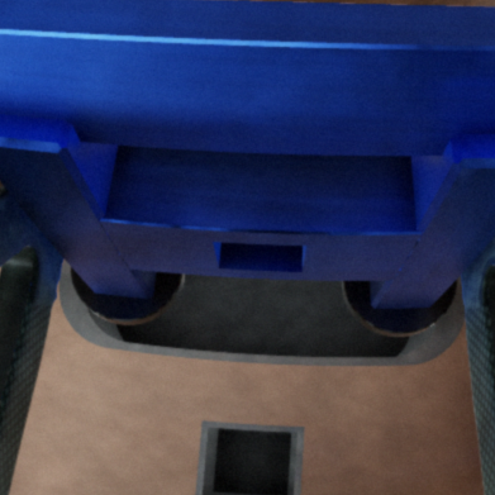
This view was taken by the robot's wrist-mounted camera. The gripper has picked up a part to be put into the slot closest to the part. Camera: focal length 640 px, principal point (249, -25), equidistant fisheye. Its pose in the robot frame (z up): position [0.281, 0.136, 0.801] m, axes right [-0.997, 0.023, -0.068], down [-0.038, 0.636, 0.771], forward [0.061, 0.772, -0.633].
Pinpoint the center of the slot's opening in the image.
(262, 297)
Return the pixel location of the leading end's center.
(263, 282)
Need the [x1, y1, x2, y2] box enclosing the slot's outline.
[84, 234, 441, 357]
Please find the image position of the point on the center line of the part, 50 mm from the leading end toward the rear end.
(261, 173)
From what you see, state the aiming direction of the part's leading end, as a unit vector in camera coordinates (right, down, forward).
[0.02, 0.68, 0.73]
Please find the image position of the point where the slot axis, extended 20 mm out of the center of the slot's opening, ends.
(261, 278)
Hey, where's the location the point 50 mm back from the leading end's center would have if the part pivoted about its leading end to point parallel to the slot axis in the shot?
(261, 197)
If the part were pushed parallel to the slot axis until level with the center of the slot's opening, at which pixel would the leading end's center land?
(263, 295)
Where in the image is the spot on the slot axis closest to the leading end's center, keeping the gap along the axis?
(261, 285)
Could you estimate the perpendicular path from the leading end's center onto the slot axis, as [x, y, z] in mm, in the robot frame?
[0.2, 0.0, 0.6]
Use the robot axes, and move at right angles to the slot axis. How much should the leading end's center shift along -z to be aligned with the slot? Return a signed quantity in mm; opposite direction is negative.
-1
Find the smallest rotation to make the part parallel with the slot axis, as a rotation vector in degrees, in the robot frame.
[-4, 0, 0]
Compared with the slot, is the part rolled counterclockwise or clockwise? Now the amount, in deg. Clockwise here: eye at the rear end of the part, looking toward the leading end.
counterclockwise, 1°
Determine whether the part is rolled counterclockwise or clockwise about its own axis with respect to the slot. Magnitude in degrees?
counterclockwise, 1°
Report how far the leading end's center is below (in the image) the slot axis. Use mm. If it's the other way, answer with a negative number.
-1
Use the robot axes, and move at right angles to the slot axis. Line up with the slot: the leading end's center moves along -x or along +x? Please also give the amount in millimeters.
0 mm
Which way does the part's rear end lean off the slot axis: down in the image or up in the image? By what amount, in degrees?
up, 4°
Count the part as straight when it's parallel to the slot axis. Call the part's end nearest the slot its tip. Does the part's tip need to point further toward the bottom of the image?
No
